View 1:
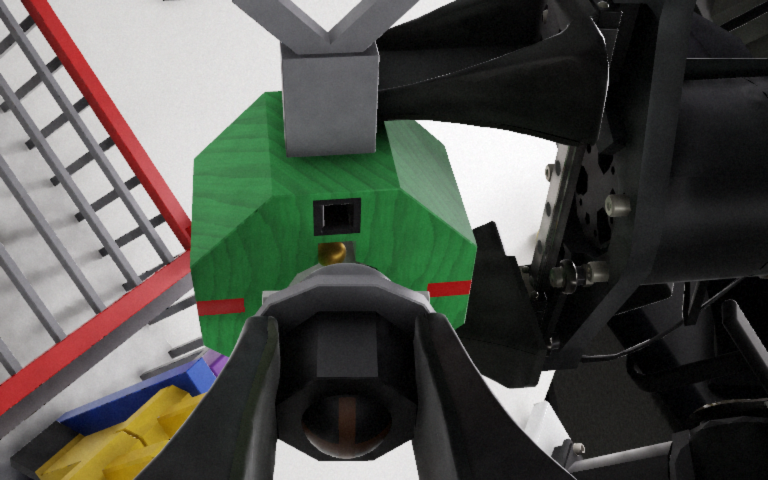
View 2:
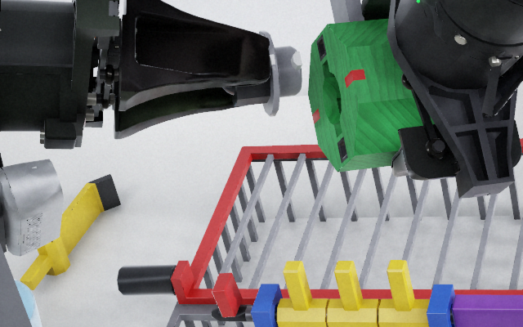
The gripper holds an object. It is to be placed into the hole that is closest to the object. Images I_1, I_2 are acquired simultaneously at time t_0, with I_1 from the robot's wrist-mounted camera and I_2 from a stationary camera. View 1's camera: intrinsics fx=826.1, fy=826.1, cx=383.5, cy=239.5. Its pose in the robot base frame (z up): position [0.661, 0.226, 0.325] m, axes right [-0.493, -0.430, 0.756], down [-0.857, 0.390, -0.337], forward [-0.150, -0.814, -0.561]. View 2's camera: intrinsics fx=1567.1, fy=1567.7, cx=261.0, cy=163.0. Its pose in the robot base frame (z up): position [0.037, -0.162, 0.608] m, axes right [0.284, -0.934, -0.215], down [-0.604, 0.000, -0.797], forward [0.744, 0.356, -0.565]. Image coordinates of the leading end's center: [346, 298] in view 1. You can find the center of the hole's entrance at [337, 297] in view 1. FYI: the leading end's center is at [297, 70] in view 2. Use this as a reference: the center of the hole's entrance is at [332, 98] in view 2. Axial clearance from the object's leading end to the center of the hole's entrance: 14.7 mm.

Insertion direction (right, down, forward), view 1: [-0.14, -0.69, 0.71]
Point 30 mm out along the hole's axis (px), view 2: [272, 104]
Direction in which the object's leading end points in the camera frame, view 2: [0.98, -0.12, 0.18]
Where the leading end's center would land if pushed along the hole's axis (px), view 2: [325, 67]
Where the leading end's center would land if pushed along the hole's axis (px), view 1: [339, 250]
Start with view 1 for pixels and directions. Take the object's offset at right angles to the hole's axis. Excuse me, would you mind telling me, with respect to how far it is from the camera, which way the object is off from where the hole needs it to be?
Too near the camera
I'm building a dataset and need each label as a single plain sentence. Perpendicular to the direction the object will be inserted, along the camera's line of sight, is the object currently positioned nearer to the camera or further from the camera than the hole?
It is positioned nearer to the camera.
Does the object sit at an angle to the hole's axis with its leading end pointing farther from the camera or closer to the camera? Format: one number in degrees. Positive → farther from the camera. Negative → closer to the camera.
+2.3
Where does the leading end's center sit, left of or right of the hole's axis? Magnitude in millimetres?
1.9 mm right
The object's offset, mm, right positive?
1.9 mm
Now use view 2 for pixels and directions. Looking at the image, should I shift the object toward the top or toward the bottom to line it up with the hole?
Shift it toward the bottom of the image.
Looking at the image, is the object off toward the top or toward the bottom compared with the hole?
It's off toward the top of the image.
